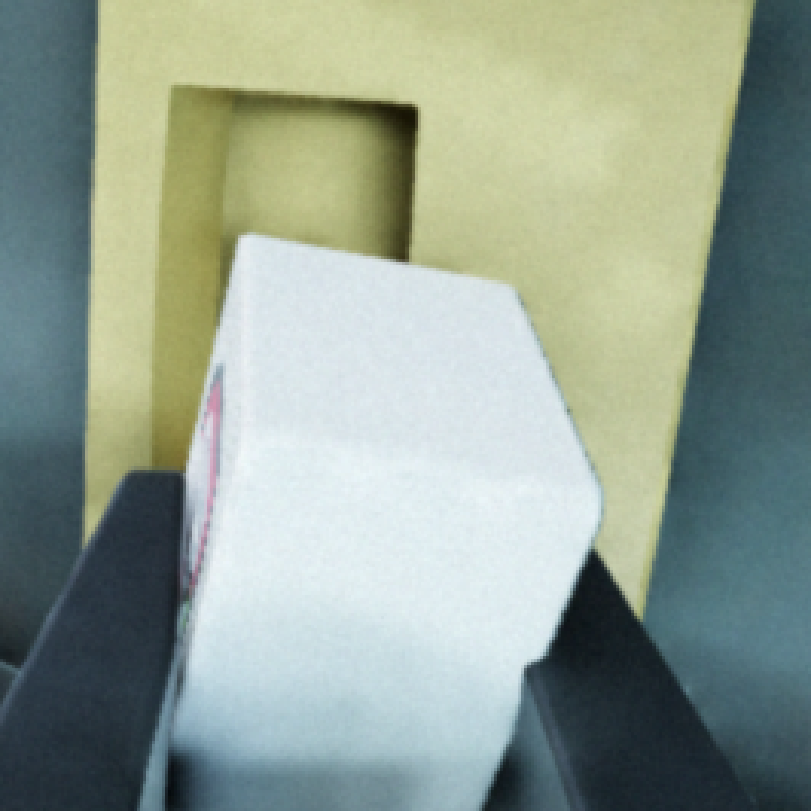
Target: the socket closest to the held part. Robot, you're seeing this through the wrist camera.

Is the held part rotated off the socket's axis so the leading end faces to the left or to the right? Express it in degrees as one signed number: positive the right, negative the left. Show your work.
Leading end at [318, 464]
30 mm back along its center line: [343, 716]
If it were straight, that would be at [196, 617]
The difference has a component of 141.3 px to the right
At about 16.41 px/mm, that's 141.3 / 16.41 = 8.6 mm
Its tail end leans asin(8.6 / 30) = 17° that way, so its leading end points to the left
=> -17
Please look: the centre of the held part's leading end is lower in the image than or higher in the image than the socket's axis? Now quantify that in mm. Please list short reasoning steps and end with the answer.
Leading end at [318, 464], socket at [274, 317]
Gap along the axis ≈ 12.4 mm
Pushed straight in, it lands at [353, 420]
Its miss has a component of 96.7 px toward the bottom of the picture
Scale that way ≈ 11.34 px/mm
Offset = 96.7 / 11.34 = 8.5 mm
=> Lower, 8.5 mm
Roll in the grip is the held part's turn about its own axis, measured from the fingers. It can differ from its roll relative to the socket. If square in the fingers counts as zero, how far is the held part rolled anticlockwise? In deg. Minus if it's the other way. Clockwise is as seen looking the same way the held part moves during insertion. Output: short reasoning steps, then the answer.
Across its leading end, its midline runs from [192, 441] to [443, 487]
Square in the fingers, that would run from [190, 462] to [447, 466]
So it's rolled about 11° clockwise
=> -11
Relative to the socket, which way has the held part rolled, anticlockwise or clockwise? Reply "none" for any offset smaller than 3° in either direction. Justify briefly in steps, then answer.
Across its leading end, its midline runs from [192, 441] to [443, 487]
Matched to the socket, that would run from [190, 460] to [447, 468]
So it's rolled about 10° clockwise
=> Clockwise
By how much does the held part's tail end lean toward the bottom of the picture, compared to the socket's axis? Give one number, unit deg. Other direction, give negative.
12
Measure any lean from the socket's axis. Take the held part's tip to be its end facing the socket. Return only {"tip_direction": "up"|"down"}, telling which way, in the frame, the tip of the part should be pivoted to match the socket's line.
{"tip_direction": "down"}
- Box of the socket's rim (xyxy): [146, 83, 425, 538]
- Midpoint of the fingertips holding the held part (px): [305, 512]
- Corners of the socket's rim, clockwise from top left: [164, 83], [425, 104], [379, 538], [146, 498]
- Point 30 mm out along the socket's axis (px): [153, 411]
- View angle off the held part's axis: 30°
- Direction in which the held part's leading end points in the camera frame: [0.03, -0.52, 0.85]
